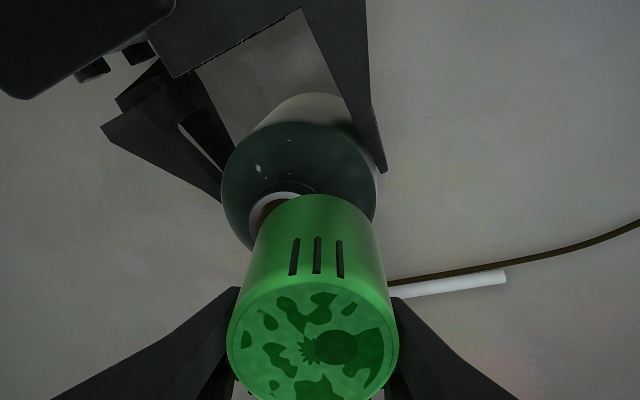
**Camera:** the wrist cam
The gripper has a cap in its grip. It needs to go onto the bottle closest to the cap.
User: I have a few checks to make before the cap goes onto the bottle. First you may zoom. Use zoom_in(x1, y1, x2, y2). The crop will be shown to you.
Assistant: zoom_in(170, 110, 460, 400)
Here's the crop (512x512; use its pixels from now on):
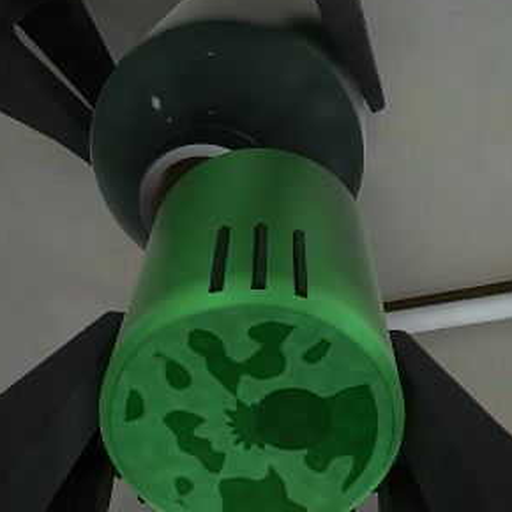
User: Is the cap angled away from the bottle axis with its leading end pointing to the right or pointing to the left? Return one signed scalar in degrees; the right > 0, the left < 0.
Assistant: -5
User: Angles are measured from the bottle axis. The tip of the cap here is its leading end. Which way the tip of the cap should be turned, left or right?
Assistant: It should be turned to the right.
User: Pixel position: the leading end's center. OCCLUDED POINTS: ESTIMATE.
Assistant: [259, 246]
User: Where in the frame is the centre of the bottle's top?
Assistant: [204, 209]
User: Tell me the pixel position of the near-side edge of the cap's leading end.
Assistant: [290, 151]
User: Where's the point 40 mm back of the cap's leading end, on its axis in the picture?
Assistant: [252, 399]
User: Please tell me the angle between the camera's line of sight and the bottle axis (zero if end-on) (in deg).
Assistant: 27 deg
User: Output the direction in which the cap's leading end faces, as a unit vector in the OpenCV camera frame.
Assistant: [0.02, -0.37, 0.93]
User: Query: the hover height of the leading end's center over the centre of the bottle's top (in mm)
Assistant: 12.3 mm
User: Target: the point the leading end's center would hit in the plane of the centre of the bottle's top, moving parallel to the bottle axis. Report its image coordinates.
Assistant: [266, 215]
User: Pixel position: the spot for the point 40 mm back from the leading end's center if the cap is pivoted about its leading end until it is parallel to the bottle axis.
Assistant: [226, 396]
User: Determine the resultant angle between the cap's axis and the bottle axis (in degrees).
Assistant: 5 deg
